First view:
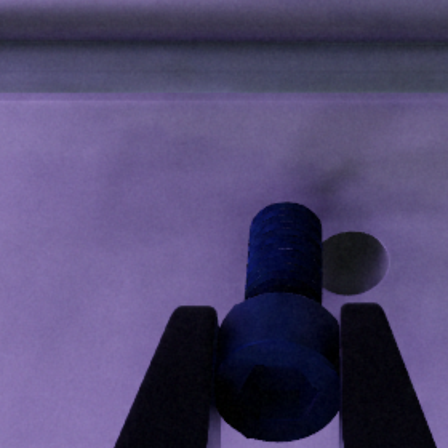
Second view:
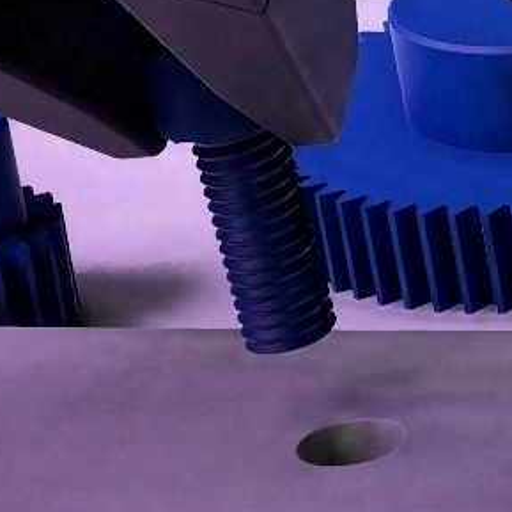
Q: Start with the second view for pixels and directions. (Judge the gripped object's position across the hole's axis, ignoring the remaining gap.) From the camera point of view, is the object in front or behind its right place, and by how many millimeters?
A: Behind, 11 mm
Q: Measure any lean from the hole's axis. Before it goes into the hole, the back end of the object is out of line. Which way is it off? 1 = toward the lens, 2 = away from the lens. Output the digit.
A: 2
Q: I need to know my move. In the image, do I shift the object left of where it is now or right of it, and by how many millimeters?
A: Right of it, 3 mm
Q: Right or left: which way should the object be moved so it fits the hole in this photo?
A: right
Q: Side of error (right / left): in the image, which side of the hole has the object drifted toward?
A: Left
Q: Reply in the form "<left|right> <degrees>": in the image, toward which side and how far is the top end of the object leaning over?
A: left 4
